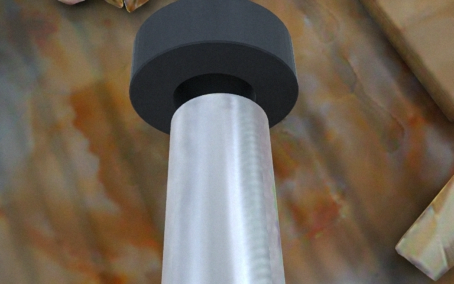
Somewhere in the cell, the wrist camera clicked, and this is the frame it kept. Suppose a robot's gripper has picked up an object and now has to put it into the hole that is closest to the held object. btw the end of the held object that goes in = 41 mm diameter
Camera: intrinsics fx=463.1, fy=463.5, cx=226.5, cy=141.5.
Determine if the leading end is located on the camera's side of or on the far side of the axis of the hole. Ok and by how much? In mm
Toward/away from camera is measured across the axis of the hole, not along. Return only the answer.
27.8 mm to the camera's side
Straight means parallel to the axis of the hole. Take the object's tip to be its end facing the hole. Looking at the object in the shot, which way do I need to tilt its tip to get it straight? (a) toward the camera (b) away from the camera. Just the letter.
a
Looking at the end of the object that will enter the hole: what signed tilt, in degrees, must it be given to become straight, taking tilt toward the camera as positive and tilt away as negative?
6°
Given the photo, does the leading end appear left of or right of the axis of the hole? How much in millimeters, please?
2.2 mm right
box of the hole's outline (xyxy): [172, 73, 256, 122]
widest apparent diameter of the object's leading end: 97 px
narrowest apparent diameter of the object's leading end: 60 px
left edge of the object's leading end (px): (171, 125)
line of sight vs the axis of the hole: 54°
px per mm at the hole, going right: 2.0
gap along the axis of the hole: 33.1 mm
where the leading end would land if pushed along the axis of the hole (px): (217, 64)
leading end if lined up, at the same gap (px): (215, 156)
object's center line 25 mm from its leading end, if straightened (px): (221, 177)
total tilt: 6°
